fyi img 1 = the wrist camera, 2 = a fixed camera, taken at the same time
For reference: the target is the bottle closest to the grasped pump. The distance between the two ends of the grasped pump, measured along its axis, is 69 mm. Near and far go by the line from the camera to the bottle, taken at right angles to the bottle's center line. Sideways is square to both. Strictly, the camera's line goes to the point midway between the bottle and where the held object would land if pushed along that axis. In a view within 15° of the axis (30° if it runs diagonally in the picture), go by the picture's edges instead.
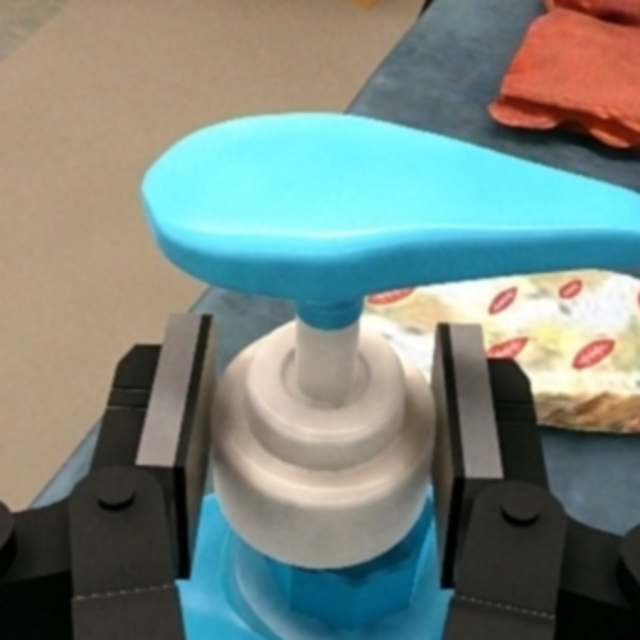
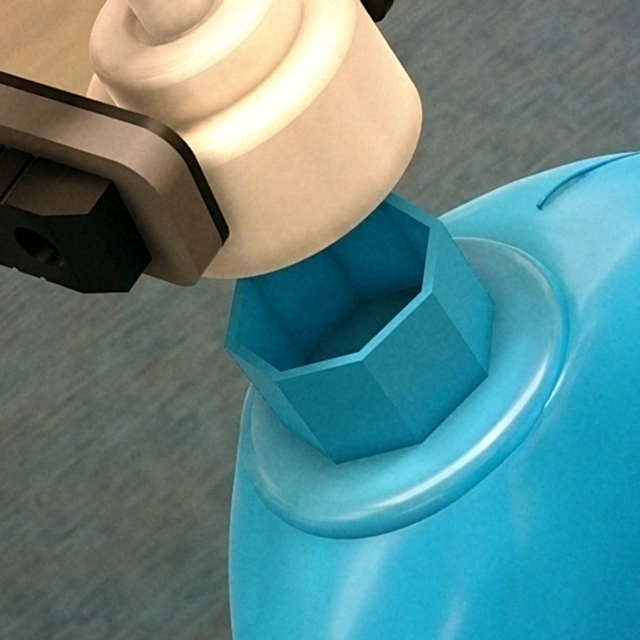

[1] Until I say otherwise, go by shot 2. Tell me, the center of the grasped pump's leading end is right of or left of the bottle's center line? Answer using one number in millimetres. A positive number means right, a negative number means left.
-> 4

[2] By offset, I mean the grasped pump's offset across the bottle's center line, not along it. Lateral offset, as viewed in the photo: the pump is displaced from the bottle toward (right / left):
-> Right

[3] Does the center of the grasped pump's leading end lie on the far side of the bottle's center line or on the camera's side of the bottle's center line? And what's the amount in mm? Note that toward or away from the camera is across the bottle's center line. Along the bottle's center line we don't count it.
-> 5 mm to the far side

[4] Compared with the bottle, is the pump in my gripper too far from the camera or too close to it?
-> It's too far from the camera.

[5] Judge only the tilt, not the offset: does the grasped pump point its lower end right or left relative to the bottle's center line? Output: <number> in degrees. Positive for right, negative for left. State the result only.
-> -0.4

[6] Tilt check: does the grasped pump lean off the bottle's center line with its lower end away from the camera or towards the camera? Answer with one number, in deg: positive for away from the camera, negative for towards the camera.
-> -0.6

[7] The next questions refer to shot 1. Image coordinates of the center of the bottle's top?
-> (350, 510)

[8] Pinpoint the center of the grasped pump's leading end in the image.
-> (321, 472)

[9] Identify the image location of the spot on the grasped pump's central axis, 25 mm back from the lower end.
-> (325, 381)

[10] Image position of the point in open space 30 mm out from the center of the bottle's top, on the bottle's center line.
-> (360, 409)

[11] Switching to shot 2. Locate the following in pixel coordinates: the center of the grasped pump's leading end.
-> (286, 165)

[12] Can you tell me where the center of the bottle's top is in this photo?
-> (331, 283)

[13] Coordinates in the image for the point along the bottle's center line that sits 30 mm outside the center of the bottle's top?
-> (213, 113)

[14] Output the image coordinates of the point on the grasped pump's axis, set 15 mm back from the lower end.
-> (226, 76)

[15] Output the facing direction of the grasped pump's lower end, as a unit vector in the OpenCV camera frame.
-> [0.45, 0.64, 0.63]

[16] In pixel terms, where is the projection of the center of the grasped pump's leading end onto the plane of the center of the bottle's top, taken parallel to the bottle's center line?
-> (342, 246)

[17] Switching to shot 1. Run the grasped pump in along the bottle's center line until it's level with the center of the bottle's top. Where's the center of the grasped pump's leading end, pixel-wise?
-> (318, 519)
